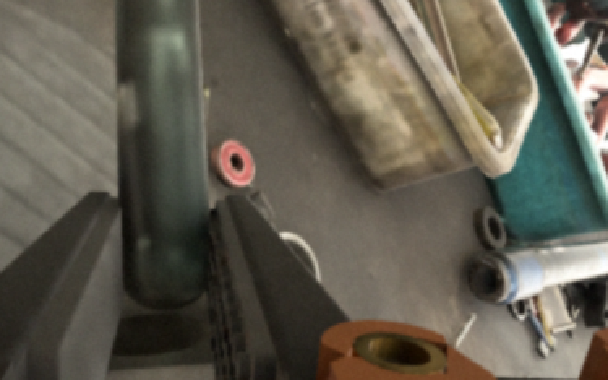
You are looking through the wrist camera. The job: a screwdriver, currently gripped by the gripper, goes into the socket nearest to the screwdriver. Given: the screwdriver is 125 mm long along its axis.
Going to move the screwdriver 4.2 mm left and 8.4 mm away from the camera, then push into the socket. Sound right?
No. That move goes the wrong way. Tilt the screwdriver's back end 3 degrees away from the camera, pivoting on its leading end. Shift the screwdriver 4.2 mm left and 8.4 mm towards the camera. Then slide it straight in.
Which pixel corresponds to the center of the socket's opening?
[147, 333]
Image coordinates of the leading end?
[167, 307]
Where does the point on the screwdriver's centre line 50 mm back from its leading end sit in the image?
[151, 34]
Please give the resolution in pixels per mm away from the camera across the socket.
2.4
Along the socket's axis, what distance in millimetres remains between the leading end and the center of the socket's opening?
1.3 mm
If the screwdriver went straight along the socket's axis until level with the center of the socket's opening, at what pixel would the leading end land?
[168, 313]
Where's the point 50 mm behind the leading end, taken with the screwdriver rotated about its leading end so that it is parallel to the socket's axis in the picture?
[154, 34]
